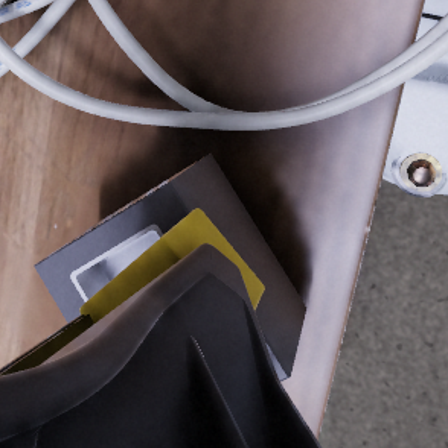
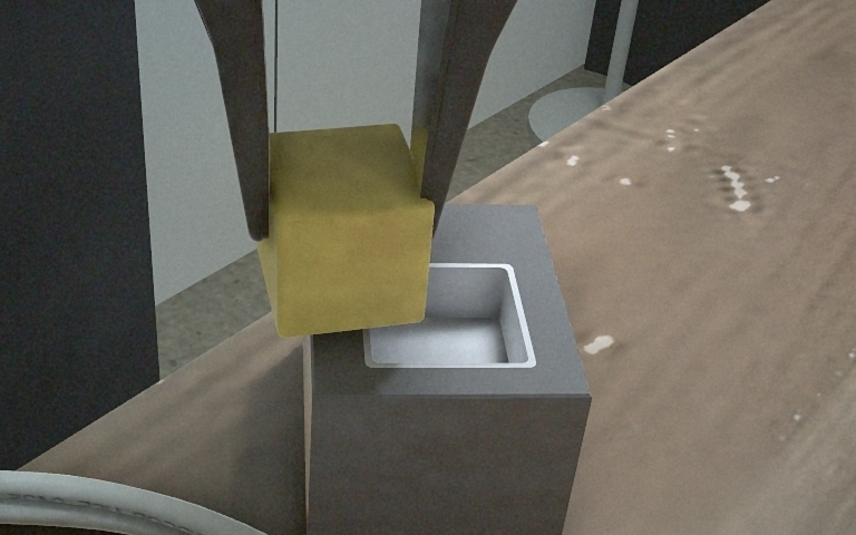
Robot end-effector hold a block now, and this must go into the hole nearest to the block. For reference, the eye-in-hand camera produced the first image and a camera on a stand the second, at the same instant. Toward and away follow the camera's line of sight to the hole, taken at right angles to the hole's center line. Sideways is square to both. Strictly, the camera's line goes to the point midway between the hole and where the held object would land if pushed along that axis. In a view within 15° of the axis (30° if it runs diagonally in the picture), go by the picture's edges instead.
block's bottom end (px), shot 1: (195, 276)
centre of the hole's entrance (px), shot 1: (140, 297)
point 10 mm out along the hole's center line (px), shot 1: (123, 316)
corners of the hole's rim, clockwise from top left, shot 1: (74, 276), (154, 228), (210, 320), (127, 364)
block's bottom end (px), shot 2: (338, 285)
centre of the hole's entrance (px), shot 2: (443, 312)
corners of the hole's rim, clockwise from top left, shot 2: (363, 266), (506, 267), (529, 362), (372, 363)
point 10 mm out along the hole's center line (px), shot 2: (448, 267)
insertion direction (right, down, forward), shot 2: [-0.08, 0.80, 0.60]
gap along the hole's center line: 5.0 mm
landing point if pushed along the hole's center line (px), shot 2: (337, 307)
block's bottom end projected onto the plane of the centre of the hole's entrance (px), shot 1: (201, 268)
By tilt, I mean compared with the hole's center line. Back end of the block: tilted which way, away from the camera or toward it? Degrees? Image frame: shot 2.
Toward the camera, 2°
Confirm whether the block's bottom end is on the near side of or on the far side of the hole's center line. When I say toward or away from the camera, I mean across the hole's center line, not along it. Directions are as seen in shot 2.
near side
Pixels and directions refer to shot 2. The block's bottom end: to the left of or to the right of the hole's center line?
left
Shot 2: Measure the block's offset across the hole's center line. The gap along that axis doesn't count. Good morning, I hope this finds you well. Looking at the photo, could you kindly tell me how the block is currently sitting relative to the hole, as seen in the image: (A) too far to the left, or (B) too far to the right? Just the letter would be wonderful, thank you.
A
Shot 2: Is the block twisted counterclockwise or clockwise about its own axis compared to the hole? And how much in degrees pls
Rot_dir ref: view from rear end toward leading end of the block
counterclockwise, 9°
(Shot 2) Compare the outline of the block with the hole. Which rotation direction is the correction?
Clockwise
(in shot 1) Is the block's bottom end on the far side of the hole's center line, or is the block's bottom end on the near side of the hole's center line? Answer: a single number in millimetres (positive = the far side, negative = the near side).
-17.4
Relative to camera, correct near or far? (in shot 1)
Far
